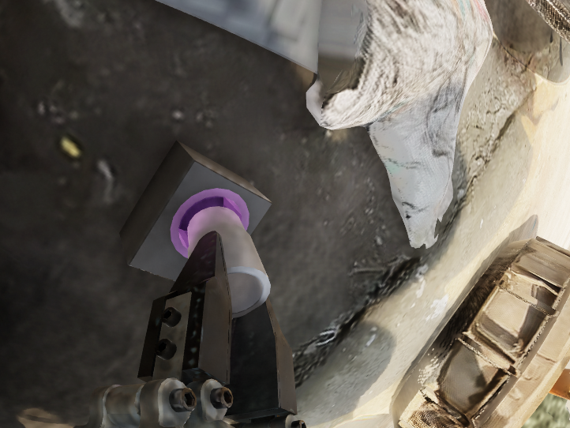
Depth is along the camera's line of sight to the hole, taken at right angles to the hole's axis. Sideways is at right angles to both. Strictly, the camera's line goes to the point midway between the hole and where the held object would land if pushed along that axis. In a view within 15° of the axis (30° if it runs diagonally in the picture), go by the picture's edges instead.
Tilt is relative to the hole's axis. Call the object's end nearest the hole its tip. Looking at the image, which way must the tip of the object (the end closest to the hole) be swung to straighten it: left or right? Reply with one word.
left

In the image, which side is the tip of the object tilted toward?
Right

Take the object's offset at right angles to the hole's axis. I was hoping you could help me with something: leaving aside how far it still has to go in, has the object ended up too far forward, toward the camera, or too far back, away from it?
forward
